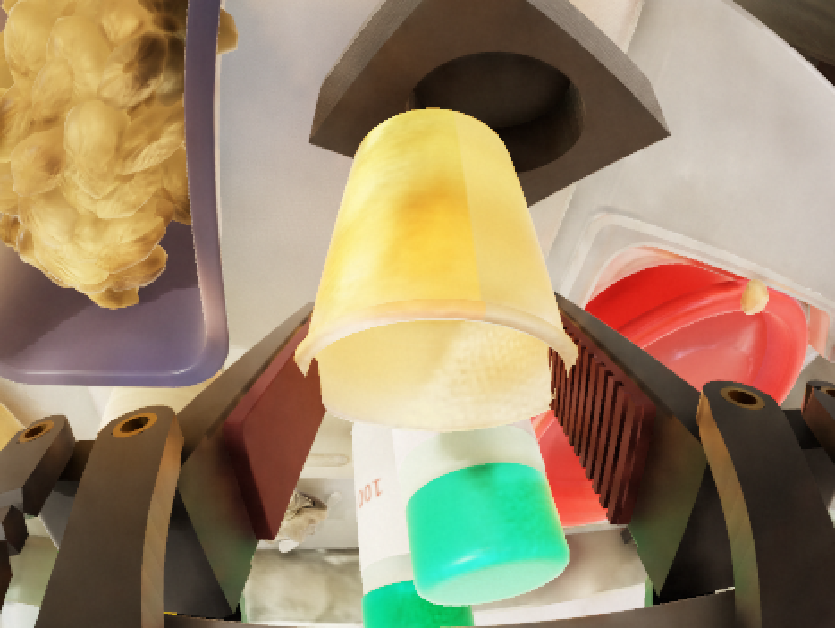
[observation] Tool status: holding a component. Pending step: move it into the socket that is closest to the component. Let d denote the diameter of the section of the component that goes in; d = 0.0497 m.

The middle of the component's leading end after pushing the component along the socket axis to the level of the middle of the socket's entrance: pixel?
(432, 129)
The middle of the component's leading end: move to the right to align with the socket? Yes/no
yes
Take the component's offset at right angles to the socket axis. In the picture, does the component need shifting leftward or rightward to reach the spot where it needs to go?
It needs shifting rightward.
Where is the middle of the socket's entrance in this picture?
(495, 121)
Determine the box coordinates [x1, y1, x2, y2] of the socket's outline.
[404, 52, 585, 174]
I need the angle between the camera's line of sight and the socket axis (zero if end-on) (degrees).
44°
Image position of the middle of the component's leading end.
(432, 169)
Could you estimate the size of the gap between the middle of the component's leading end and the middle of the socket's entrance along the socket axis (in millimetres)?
17.4 mm
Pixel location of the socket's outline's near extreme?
(497, 51)
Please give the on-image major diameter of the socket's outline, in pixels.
181 px
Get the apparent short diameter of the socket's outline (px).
123 px
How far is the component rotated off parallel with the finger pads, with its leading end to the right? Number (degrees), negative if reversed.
2
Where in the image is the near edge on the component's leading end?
(424, 106)
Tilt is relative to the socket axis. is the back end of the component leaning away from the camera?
no
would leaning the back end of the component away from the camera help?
yes
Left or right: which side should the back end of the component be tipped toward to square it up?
Left
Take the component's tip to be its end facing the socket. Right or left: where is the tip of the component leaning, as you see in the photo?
left
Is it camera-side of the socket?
No.
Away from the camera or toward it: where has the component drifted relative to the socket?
Away from it
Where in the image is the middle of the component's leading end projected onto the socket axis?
(499, 161)
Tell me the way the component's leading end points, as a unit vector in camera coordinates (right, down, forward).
[0.01, -0.95, 0.31]
